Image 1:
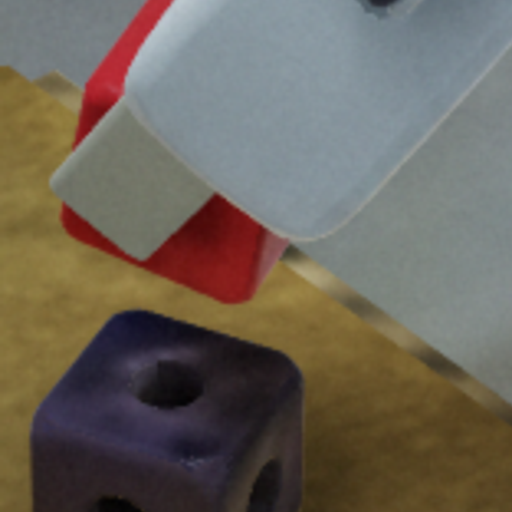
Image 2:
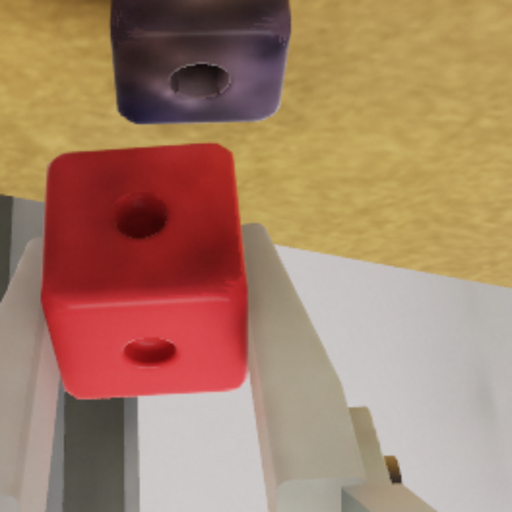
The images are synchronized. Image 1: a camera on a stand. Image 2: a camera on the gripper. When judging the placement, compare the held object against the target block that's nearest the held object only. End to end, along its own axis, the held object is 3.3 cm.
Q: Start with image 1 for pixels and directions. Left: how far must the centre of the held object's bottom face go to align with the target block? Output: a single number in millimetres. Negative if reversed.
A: 3.6
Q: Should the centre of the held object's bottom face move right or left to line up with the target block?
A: left
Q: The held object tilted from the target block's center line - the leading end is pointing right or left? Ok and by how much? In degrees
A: 9 deg left
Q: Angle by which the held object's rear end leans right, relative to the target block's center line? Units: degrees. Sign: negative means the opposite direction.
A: 9
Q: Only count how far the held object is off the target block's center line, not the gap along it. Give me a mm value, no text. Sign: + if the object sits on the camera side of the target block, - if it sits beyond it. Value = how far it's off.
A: -10.9
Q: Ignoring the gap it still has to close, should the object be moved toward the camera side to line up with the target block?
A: Yes
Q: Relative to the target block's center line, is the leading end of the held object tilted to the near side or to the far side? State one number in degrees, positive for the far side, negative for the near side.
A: 6
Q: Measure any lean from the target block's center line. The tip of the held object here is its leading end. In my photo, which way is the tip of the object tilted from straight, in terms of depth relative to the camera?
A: Away from the camera
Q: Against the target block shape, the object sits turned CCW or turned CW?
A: CCW
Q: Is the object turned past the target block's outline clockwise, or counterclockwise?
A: counterclockwise
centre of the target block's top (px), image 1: (167, 383)
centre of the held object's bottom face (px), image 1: (189, 216)
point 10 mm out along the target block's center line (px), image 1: (167, 334)
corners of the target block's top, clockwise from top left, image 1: (121, 296), (305, 353), (215, 472), (28, 413)
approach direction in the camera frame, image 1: [-0.06, 0.77, 0.63]
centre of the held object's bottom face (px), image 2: (145, 199)
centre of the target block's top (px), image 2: (200, 83)
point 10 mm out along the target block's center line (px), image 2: (202, 125)
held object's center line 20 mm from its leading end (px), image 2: (147, 287)
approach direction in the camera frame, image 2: [0.00, -0.86, 0.50]
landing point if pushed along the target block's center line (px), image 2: (143, 89)
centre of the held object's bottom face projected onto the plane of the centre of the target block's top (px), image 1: (190, 339)
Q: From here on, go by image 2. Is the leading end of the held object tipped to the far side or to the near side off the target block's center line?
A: far side
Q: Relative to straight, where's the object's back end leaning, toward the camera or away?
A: It's leaning toward the camera.
